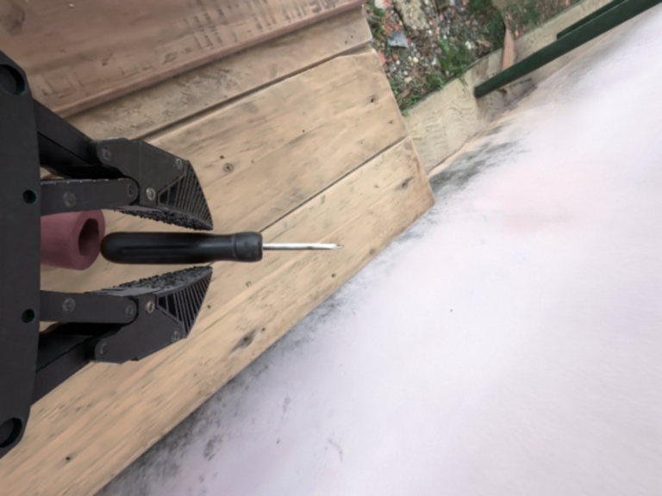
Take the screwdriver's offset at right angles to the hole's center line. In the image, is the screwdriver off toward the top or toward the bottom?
Bottom
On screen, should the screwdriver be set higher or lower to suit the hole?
higher
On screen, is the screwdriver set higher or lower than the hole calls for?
lower
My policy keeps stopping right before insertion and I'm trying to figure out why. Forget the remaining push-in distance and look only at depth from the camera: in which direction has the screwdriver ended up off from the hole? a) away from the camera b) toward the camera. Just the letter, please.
a
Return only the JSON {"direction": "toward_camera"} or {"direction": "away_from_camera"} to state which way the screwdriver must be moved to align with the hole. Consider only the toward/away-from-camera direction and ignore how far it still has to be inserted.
{"direction": "toward_camera"}
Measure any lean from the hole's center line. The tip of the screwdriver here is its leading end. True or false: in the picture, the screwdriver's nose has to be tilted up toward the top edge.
True
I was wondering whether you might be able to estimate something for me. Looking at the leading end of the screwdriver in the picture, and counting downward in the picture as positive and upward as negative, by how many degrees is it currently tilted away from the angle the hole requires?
+9.6°
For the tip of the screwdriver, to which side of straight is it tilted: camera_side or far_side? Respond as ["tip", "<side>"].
["tip", "far_side"]
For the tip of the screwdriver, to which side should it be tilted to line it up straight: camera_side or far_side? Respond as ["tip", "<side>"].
["tip", "camera_side"]
